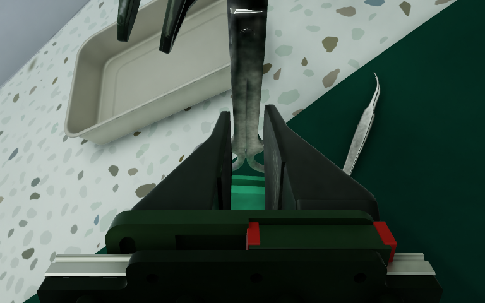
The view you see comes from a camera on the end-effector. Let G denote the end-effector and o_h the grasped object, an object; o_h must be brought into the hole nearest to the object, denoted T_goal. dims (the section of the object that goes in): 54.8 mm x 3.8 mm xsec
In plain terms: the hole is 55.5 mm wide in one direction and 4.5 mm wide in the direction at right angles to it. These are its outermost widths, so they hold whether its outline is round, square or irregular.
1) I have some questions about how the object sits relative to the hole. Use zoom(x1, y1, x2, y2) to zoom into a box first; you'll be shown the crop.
zoom(70, 0, 360, 290)
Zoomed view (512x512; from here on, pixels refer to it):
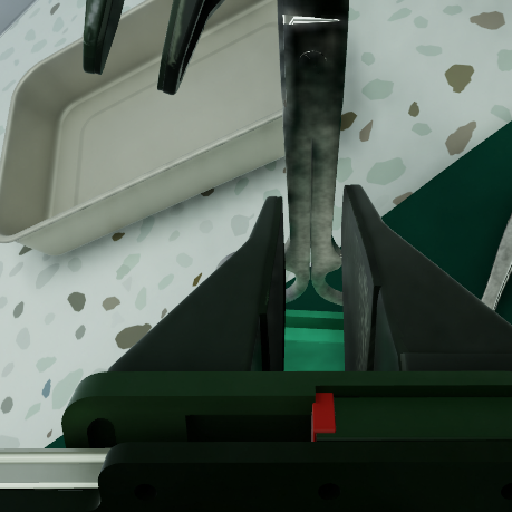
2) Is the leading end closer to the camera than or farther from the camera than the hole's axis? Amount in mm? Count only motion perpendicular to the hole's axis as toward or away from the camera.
Farther, 1 mm
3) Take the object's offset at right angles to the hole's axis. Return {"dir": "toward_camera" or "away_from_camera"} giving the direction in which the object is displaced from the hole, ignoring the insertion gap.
{"dir": "away_from_camera"}
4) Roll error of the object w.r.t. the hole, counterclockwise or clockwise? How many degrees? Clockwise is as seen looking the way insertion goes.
Counterclockwise, 1°
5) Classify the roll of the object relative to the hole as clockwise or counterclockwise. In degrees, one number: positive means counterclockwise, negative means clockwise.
1
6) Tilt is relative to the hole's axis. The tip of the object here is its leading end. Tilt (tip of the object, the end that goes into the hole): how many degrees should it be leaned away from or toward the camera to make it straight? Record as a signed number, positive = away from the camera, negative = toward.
-11°
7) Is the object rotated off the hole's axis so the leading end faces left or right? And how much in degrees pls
Right, 2°
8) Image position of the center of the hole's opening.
[316, 323]
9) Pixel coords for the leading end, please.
[310, 303]
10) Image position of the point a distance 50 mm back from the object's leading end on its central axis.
[310, 199]
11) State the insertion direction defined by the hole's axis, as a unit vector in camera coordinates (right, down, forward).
[-0.06, 0.69, 0.72]
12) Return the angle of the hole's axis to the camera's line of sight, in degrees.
39°
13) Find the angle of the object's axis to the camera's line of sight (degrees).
30°
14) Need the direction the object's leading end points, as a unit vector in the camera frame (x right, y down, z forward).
[0.01, 0.55, 0.84]
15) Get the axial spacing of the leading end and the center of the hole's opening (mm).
7 mm
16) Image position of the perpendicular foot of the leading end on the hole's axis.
[317, 307]
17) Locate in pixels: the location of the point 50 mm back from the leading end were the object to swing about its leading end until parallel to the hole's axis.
[323, 172]
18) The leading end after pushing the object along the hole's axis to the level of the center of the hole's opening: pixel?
[309, 319]
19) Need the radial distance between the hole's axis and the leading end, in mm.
3 mm
